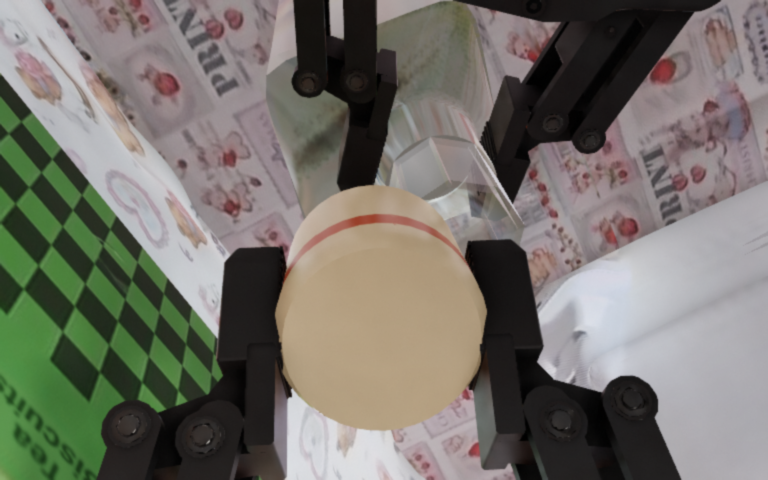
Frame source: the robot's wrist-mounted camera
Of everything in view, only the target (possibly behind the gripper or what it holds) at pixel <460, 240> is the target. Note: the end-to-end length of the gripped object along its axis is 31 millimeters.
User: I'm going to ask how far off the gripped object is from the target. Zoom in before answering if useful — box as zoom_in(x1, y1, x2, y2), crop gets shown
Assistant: zoom_in(110, 10, 580, 480)
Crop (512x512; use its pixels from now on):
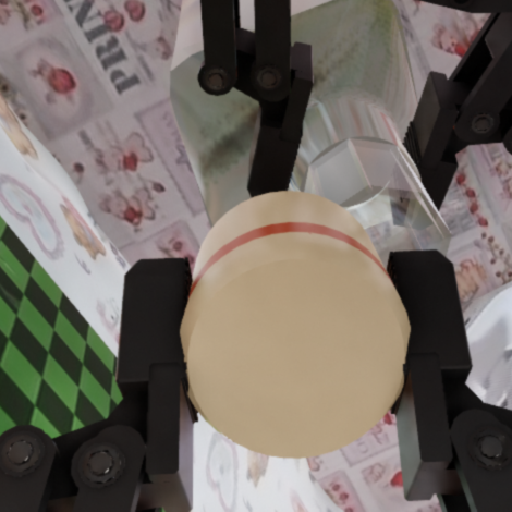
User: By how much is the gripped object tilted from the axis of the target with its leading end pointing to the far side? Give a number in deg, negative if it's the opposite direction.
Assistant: 6
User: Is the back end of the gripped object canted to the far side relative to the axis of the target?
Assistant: no
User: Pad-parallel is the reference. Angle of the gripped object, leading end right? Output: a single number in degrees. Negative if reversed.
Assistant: 0
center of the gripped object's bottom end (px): [287, 280]
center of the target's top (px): [381, 250]
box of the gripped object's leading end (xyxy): [194, 191, 379, 365]
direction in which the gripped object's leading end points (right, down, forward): [-0.05, -0.30, 0.95]
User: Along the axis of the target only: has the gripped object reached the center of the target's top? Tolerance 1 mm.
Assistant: no
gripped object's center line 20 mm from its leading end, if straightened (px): [295, 342]
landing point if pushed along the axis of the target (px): [283, 254]
